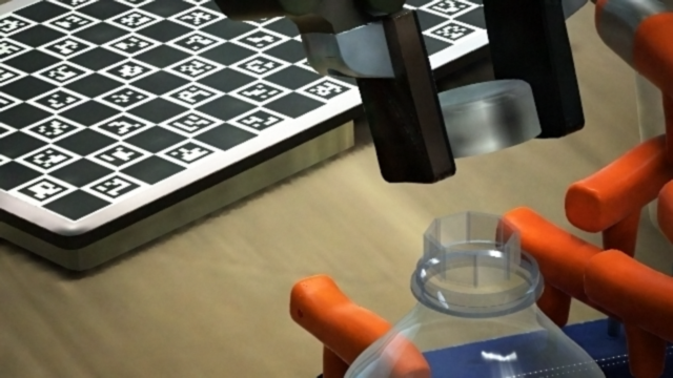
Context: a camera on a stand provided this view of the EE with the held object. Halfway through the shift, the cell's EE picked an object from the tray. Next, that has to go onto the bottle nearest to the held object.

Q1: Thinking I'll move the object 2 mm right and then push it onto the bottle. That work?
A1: No. That move goes the wrong way. Swing the object's top 13° right and 15° toward the camera, pivoting on its lower end. Move the object 2 mm left. Then guide it straight on.
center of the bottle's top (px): (472, 232)
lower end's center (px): (482, 143)
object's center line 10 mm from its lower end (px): (472, 99)
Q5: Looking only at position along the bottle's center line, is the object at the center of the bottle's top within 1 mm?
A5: no
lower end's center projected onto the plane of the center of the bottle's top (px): (481, 235)
